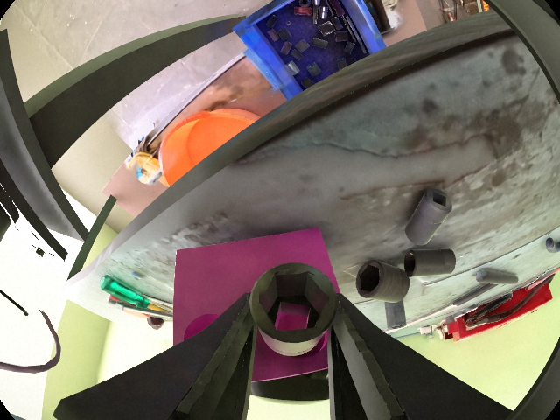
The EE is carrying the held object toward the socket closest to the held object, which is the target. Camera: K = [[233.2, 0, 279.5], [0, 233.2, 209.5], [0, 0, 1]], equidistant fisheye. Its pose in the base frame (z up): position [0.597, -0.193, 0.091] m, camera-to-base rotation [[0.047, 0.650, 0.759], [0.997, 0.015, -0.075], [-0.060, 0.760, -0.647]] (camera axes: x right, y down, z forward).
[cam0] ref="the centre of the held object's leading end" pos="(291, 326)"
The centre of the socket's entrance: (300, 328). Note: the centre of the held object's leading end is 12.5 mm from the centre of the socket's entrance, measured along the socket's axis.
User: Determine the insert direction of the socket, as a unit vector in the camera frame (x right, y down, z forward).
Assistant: [0.05, 0.65, 0.76]
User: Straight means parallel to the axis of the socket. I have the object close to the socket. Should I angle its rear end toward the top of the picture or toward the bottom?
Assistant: Bottom
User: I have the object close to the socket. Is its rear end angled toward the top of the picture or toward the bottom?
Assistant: Top
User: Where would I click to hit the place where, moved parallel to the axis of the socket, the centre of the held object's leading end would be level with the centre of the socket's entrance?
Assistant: (291, 331)
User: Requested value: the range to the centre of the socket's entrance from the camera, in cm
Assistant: 12.5 cm
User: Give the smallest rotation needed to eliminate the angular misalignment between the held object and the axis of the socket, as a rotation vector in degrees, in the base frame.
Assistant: [0, 2, 1]
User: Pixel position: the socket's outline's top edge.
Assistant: (299, 300)
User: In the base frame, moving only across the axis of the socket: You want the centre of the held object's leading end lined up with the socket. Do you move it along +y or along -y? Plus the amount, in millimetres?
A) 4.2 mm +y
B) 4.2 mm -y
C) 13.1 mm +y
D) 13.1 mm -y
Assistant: A
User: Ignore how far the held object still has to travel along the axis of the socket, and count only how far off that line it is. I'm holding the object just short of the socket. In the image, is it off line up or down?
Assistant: down
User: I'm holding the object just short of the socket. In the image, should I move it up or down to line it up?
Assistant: up
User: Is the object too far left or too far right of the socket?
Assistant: left
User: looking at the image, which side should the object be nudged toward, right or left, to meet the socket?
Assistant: right
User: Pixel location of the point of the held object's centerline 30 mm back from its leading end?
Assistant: (293, 307)
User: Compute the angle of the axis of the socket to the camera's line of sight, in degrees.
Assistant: 11°
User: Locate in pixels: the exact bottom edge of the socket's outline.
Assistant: (300, 358)
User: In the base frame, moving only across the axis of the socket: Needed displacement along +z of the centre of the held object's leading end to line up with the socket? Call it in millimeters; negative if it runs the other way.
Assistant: -1.7
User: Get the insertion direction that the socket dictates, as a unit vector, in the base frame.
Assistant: [1.00, 0.00, 0.00]
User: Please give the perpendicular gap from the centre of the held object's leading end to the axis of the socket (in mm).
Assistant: 4.5 mm
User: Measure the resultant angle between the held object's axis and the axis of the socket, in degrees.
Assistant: 2°
